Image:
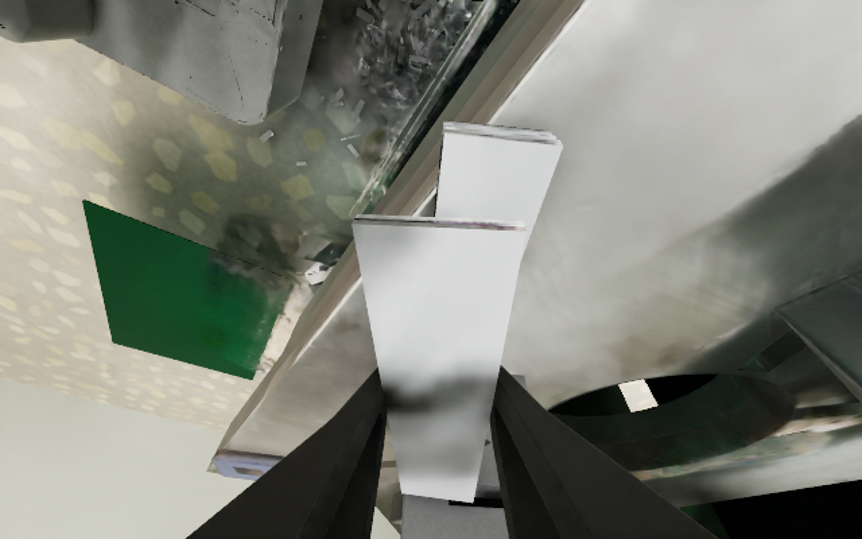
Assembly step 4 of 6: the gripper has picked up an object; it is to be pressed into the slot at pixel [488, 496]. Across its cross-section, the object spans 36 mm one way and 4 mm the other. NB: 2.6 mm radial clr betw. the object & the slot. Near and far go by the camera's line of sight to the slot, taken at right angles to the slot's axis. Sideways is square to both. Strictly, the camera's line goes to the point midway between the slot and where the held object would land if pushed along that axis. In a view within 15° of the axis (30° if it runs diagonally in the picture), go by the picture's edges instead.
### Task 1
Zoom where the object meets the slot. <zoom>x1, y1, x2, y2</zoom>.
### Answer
<zoom>300, 239, 600, 539</zoom>
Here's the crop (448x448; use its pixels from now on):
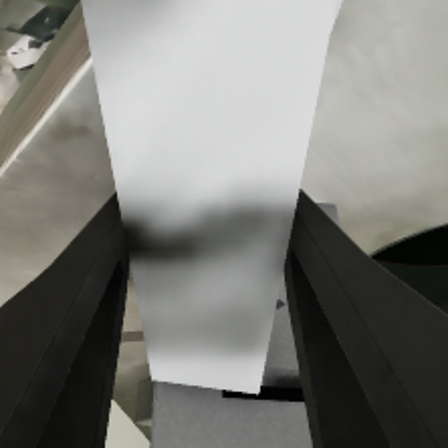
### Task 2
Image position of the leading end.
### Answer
x=205, y=379
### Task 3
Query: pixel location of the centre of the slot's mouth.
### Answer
x=281, y=384
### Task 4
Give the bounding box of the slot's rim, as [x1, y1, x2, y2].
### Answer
[221, 364, 343, 404]
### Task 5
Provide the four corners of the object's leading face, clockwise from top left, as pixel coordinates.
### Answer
x=154, y=366, x=258, y=379, x=258, y=394, x=151, y=379
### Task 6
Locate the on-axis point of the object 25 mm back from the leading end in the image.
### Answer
x=205, y=349
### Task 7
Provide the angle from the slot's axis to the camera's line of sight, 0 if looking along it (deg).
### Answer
18
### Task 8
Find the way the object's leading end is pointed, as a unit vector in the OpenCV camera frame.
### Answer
[0.01, 0.81, 0.59]
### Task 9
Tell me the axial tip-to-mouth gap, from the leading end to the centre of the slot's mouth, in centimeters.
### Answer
0.20
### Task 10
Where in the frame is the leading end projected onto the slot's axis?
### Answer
x=282, y=382
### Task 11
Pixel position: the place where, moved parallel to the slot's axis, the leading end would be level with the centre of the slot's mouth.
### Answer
x=204, y=381
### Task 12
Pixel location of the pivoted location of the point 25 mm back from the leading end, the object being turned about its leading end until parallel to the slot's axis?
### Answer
x=213, y=358
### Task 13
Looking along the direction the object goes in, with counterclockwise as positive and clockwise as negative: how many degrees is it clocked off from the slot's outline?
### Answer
-5°
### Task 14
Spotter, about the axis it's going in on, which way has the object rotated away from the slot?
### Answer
Clockwise
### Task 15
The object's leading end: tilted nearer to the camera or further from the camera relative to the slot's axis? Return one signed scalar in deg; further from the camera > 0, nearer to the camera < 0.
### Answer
-1
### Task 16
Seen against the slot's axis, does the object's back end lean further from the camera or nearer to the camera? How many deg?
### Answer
1 degree further
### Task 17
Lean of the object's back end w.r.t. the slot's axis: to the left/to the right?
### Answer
left
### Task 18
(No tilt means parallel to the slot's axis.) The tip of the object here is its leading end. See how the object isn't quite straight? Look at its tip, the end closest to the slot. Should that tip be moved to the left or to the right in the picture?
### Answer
Left
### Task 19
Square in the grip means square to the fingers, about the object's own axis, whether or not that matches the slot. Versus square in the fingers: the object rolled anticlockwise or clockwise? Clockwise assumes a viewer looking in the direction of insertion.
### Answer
clockwise
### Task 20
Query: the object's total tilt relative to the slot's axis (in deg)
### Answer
8
